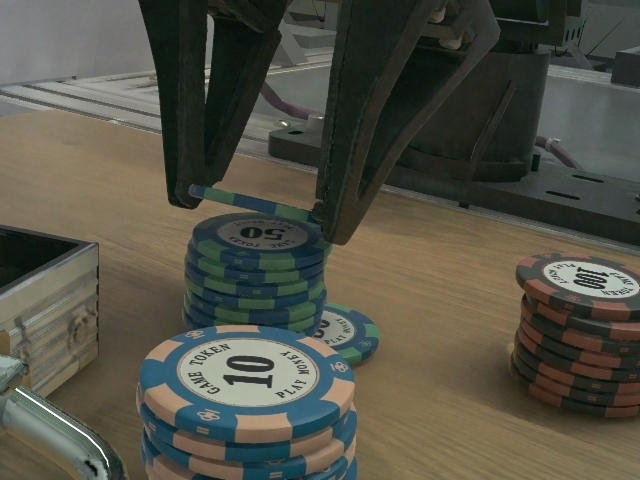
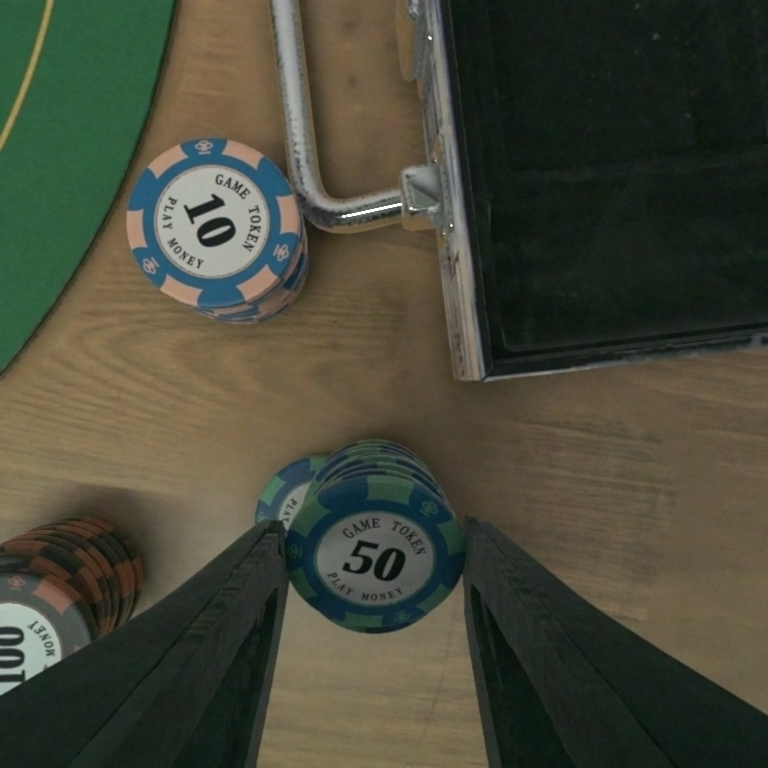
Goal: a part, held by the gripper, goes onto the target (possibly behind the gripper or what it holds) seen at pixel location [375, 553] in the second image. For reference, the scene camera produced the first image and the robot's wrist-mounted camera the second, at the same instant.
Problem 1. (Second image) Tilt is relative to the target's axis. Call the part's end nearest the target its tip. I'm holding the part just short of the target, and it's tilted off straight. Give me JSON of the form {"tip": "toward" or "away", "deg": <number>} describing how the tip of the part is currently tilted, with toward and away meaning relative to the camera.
{"tip": "toward", "deg": 20.0}
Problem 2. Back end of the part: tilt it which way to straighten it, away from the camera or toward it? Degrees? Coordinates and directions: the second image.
Toward the camera, 20.0°
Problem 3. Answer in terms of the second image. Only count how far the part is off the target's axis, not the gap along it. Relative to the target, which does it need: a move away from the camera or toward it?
away
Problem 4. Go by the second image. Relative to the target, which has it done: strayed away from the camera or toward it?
toward
